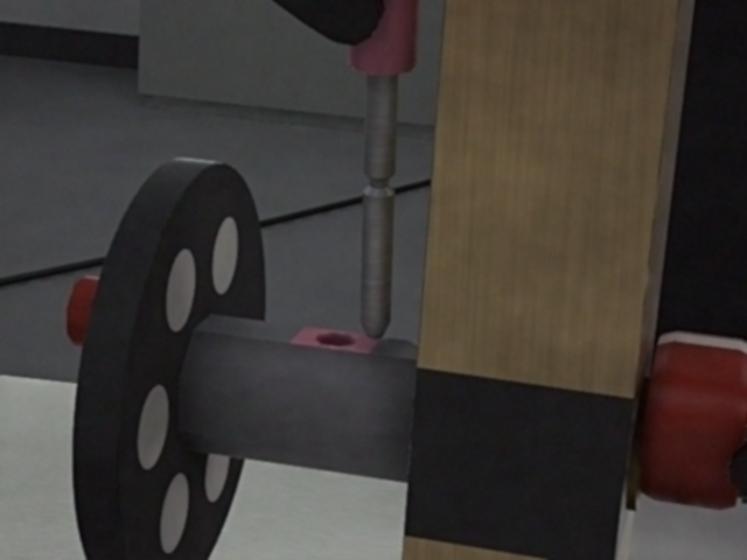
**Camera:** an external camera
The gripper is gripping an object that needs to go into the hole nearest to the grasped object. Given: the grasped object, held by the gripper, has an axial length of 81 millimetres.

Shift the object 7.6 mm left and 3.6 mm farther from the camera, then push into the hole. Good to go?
No. Tilt the object's rear end 2° right and 7° farther from the camera, pivoting on its leading end. Then make that move, and push it straight in.
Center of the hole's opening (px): [336, 339]
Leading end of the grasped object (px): [374, 336]
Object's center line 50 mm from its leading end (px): [381, 92]
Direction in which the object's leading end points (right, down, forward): [-0.03, 0.91, 0.41]
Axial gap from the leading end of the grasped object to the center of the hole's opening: 2.4 mm
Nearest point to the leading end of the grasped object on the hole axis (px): [336, 328]
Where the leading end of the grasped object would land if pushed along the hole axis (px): [374, 348]
